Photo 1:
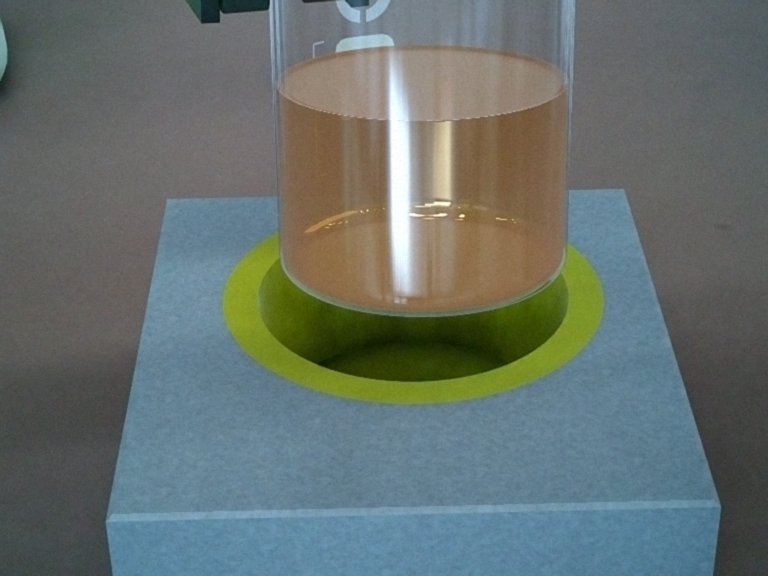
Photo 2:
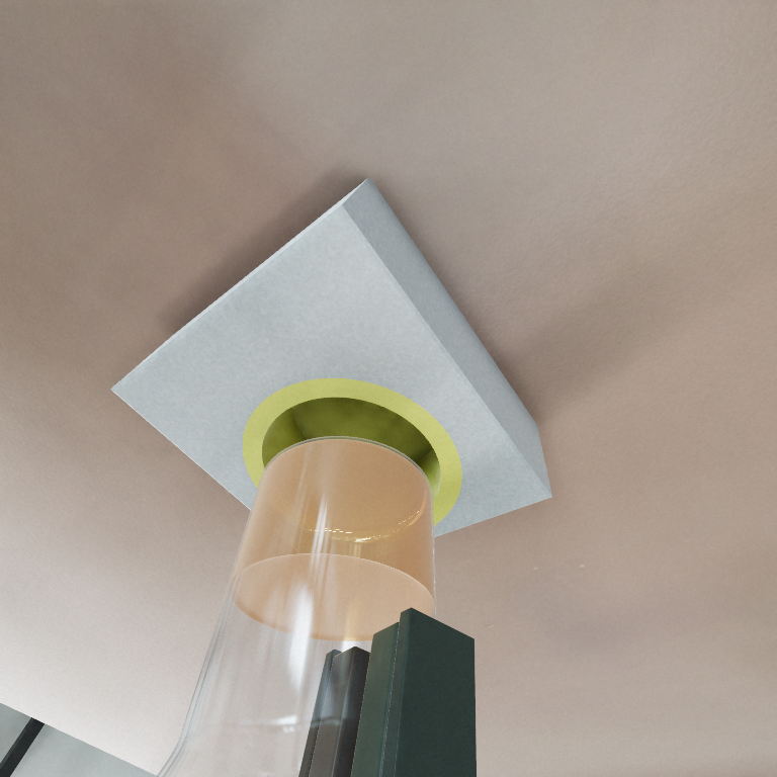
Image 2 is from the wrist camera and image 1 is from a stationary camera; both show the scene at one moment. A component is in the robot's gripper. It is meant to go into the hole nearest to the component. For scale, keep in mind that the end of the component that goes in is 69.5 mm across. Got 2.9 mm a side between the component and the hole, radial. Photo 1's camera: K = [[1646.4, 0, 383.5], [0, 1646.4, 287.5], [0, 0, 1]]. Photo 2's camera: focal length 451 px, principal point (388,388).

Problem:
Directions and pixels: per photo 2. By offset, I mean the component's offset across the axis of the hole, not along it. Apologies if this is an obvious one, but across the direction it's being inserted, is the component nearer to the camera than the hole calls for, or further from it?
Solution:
further
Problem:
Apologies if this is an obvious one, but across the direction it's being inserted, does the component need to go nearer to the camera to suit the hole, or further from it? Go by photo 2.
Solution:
nearer
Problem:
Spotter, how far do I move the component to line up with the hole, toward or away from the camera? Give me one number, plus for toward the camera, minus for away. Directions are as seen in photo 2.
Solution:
+4.1 mm
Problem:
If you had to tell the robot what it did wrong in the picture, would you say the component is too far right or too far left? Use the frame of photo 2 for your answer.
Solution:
I'd say it's too far right.
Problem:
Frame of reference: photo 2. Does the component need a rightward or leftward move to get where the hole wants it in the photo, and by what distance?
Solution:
Leftward, 0.9 mm
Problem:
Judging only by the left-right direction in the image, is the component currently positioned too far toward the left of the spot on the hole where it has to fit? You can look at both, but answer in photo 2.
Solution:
No
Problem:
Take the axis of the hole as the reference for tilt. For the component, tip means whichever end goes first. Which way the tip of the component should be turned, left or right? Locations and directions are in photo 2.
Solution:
It should be turned to the right.
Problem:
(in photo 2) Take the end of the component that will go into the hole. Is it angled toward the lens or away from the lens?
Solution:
Toward the lens
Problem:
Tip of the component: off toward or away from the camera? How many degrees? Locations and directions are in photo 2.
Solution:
Toward, 6°
